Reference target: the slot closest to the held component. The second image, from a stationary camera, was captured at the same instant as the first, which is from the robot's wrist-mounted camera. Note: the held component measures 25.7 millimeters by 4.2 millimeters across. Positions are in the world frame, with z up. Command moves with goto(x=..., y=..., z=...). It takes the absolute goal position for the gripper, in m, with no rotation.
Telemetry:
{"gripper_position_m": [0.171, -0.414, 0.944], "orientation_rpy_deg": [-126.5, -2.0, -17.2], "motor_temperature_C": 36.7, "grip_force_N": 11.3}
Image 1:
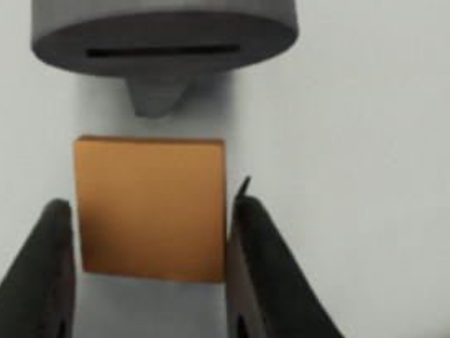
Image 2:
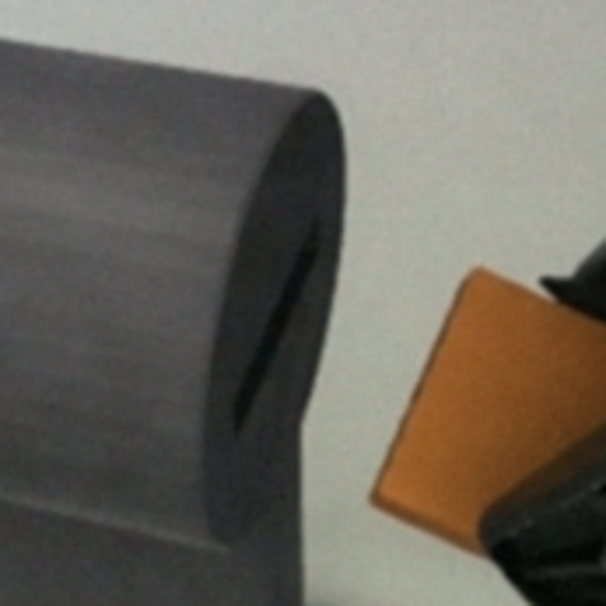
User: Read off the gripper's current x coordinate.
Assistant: 0.171
